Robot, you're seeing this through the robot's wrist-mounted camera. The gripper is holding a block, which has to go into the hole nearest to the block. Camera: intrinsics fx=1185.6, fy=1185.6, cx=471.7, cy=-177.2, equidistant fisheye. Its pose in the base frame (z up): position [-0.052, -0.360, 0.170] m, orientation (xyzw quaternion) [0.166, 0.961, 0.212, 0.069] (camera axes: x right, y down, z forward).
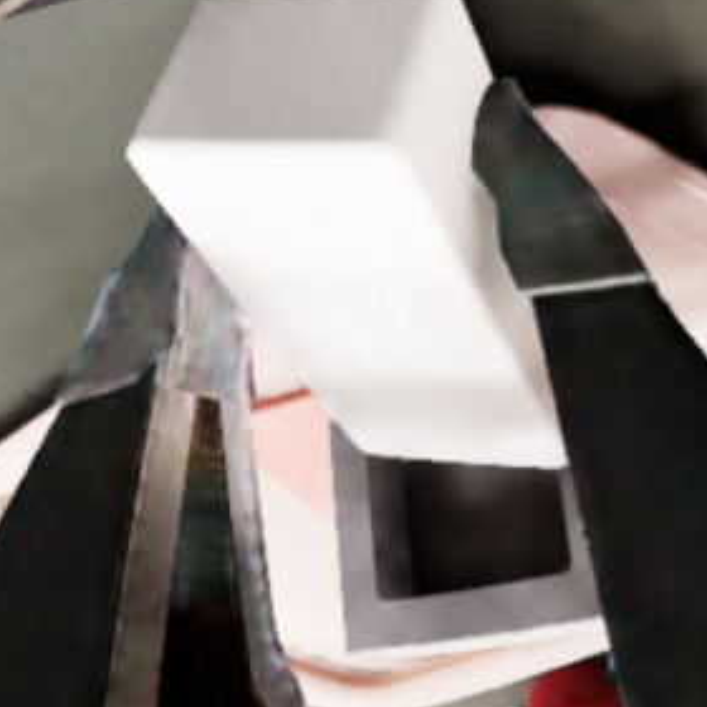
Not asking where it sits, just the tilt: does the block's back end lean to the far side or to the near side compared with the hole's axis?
near side
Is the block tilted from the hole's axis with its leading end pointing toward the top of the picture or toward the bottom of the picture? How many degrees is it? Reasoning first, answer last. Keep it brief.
Leading end at (480, 391)
50 mm back along its center line: (360, 192)
If it were straight, that would be at (265, 302)
The difference has a component of 134.7 px toward the top of the picture
At about 8.67 px/mm, that's 134.7 / 8.67 = 15.5 mm
Its back end leans asin(15.5 / 50) = 18° that way, so its leading end points toward the bottom of the picture
Final answer: down, 18°
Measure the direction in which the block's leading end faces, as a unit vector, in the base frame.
[0.08, 0.98, -0.17]
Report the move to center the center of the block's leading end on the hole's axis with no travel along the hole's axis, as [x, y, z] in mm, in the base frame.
[8.4, 7.5, 14.0]
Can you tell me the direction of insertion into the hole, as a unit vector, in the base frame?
[-0.15, 0.91, -0.39]
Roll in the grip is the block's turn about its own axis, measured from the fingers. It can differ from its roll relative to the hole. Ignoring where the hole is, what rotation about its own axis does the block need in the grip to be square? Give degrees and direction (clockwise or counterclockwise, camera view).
16° counterclockwise
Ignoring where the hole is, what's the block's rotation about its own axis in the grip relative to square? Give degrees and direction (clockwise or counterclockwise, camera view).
16° clockwise
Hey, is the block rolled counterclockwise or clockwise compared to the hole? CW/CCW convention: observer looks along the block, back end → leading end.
clockwise
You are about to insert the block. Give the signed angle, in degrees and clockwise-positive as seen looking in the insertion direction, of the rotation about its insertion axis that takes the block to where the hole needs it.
-13°
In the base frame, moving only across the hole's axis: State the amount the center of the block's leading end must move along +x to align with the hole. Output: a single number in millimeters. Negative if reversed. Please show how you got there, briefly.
Move toward the bottom of the picture ≈ 17.9 mm, along [0.41, 0.42, 0.81]
Move to the far side ≈ 1.1 mm, along [0.90, -0.04, -0.44]
x: 17.9 × 0.41 + 1.1 × 0.9 = 8.3 mm
Final answer: 8.3
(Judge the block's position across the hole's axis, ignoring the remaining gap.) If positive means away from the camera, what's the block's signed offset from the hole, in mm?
-1.1 mm
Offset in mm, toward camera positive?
1.1 mm
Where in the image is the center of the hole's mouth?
(462, 509)
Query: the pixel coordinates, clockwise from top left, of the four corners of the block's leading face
(400, 317), (596, 323), (571, 472), (362, 456)
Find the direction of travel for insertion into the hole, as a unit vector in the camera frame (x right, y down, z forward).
[0.48, 0.56, 0.67]
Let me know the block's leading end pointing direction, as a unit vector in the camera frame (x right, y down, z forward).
[0.28, 0.79, 0.54]
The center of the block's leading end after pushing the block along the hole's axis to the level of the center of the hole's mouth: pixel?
(503, 400)
